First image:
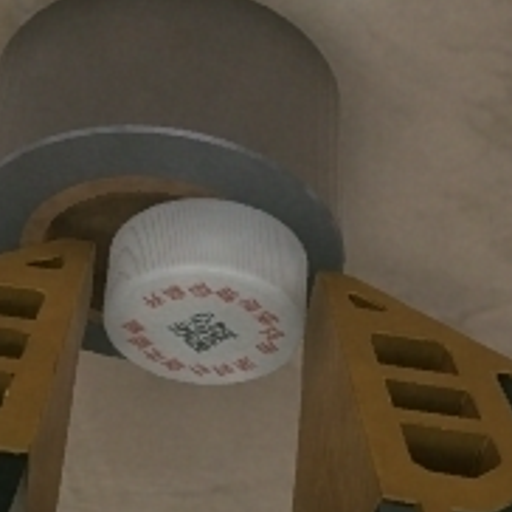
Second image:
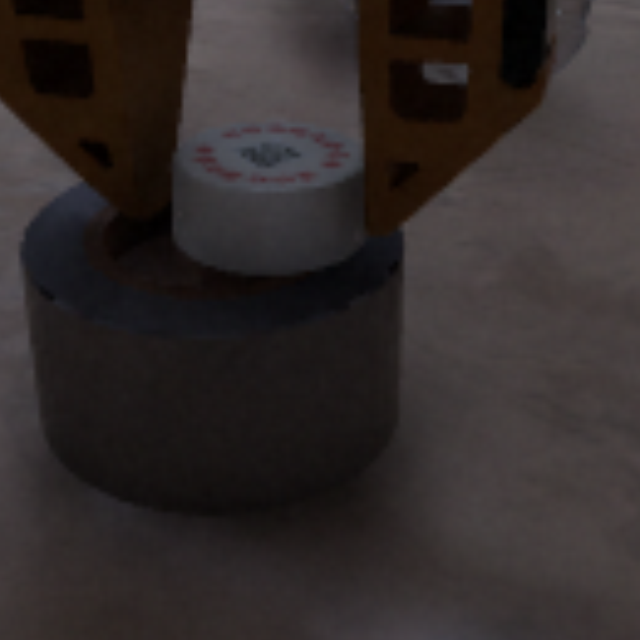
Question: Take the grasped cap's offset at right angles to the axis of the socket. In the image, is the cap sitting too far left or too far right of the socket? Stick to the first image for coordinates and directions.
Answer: Right
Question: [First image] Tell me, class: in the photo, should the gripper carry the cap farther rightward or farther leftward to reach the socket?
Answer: It should carry it farther leftward.
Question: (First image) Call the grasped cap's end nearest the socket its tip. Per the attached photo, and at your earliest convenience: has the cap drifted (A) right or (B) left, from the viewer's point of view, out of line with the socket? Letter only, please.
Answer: A
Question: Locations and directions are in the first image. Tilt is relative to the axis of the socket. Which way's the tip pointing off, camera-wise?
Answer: Away from the camera.
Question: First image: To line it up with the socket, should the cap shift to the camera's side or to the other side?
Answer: the other side
